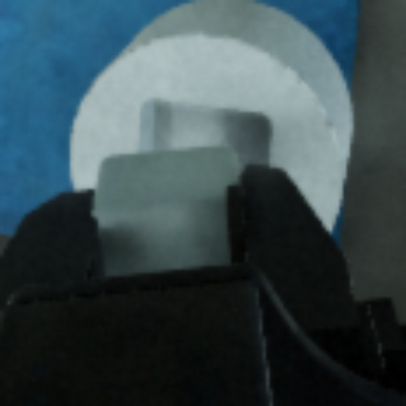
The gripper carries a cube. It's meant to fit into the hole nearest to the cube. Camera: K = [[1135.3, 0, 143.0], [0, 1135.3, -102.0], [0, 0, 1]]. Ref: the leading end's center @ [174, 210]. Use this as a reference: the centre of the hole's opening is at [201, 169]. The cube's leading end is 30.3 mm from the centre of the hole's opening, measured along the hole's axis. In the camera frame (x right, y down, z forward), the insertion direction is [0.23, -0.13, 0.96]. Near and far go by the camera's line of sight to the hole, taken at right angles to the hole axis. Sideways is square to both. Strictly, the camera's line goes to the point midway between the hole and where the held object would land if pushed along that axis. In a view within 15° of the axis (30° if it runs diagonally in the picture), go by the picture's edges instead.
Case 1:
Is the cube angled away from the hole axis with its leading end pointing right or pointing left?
Left
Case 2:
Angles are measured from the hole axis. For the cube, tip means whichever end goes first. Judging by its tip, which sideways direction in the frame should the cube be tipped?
Right
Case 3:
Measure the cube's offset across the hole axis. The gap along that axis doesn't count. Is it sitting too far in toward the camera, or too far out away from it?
Too far in toward the camera
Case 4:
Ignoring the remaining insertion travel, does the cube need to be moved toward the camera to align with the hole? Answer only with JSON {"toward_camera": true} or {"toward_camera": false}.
{"toward_camera": false}
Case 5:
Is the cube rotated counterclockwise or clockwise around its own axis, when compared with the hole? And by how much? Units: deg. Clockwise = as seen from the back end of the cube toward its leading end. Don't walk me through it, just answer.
Counterclockwise, 10 degrees
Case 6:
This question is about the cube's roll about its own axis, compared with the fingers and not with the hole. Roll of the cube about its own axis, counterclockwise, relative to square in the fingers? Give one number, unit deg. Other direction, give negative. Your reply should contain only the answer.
-1
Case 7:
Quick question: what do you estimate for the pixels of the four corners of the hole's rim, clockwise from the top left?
[141, 97], [273, 114], [262, 242], [133, 222]
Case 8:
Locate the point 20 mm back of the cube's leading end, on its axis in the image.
[173, 265]
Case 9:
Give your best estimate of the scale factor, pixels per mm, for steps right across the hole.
4.9
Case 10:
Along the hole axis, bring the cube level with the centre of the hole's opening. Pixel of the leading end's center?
[204, 152]
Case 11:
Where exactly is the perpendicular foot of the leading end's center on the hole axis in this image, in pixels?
[171, 230]
